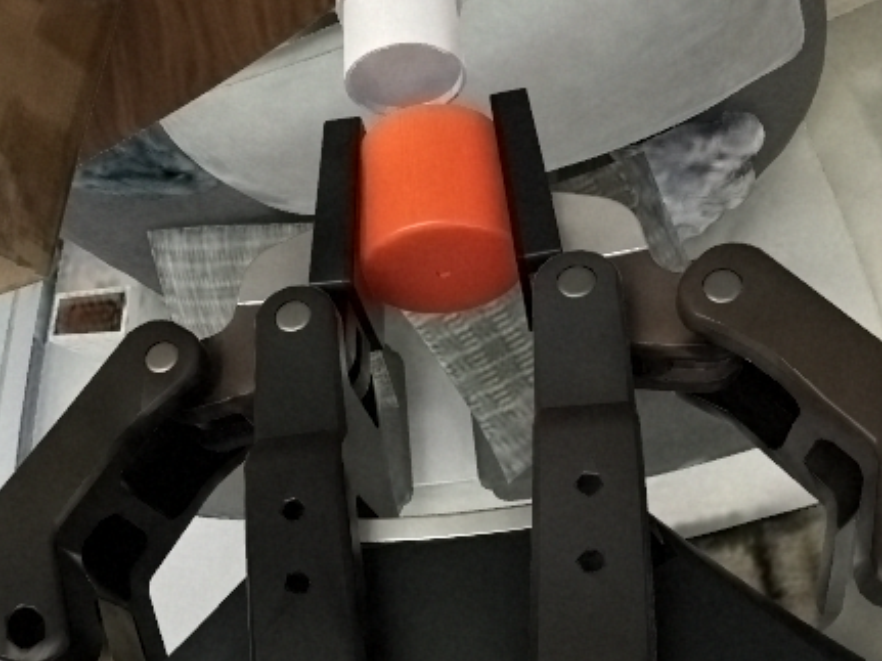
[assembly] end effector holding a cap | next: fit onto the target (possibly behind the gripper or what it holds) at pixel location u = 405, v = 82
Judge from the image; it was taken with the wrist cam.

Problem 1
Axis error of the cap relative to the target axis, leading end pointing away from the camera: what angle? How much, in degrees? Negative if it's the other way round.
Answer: 11
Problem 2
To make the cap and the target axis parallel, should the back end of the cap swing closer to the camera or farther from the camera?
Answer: farther
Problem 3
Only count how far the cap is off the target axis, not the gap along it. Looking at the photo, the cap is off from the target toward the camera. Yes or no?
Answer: No
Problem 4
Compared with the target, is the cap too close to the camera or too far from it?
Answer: Too far
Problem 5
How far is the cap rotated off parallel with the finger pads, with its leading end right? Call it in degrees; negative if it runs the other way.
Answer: -1
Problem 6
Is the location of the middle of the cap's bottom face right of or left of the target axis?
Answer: right
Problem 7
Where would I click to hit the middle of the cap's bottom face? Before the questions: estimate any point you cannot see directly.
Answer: (432, 156)
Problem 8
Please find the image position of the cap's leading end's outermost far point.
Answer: (436, 202)
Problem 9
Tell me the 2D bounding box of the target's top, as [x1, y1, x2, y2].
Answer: [344, 42, 466, 117]
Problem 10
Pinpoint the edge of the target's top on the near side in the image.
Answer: (401, 42)
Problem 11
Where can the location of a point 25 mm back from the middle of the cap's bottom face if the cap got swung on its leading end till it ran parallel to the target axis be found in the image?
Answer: (446, 283)
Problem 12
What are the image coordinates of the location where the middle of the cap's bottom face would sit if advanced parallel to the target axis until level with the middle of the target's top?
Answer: (426, 92)
